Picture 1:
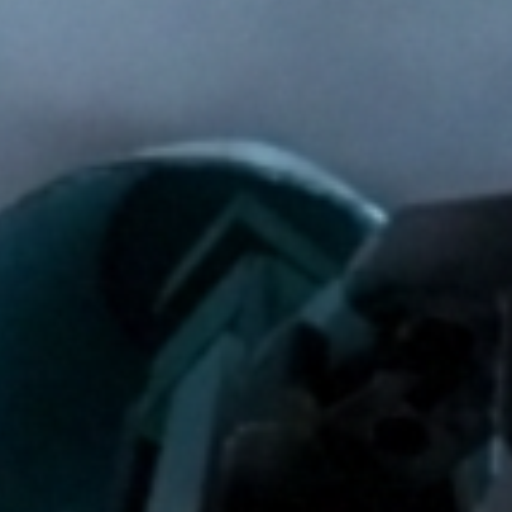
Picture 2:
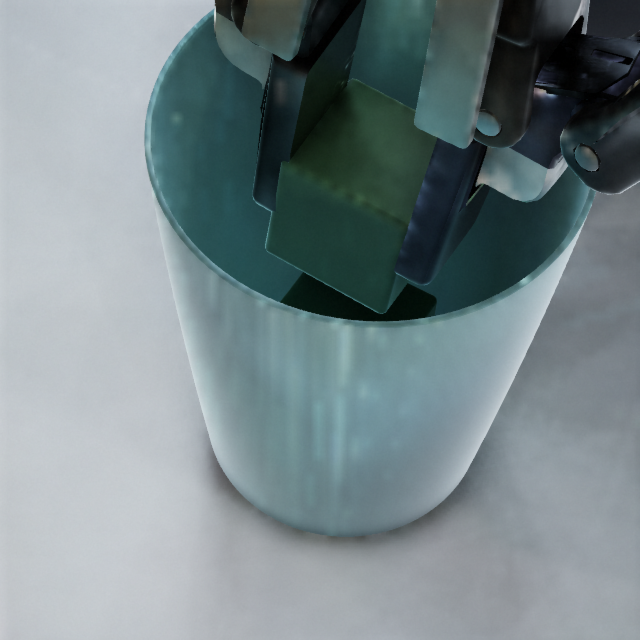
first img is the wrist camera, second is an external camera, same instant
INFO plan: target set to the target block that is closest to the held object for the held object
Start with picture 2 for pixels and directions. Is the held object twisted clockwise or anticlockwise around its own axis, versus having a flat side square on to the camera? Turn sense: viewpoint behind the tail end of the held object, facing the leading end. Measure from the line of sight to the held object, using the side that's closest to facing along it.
Clockwise
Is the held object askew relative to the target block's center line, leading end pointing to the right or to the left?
Left
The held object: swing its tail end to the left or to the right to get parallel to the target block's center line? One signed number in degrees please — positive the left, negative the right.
5
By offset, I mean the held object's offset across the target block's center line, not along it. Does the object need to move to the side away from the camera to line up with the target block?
No
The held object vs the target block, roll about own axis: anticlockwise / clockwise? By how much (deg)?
0°
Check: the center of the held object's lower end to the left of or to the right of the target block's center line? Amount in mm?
0 mm
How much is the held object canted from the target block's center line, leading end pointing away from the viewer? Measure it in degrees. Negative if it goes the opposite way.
-1
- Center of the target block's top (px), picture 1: (247, 311)
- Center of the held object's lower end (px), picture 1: (261, 348)
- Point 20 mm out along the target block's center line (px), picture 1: (241, 348)
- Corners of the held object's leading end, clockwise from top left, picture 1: (250, 247), (369, 339), (272, 440), (155, 355)
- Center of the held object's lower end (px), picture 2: (356, 240)
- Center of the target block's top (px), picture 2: (349, 312)
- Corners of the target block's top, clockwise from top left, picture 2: (324, 239), (440, 295), (374, 389), (256, 329)
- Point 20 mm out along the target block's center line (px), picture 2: (355, 246)
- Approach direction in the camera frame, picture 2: [-0.05, 0.59, 0.80]
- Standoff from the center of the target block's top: 17 mm
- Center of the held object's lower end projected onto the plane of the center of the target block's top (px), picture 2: (350, 297)
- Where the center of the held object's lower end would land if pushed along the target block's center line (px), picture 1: (265, 316)
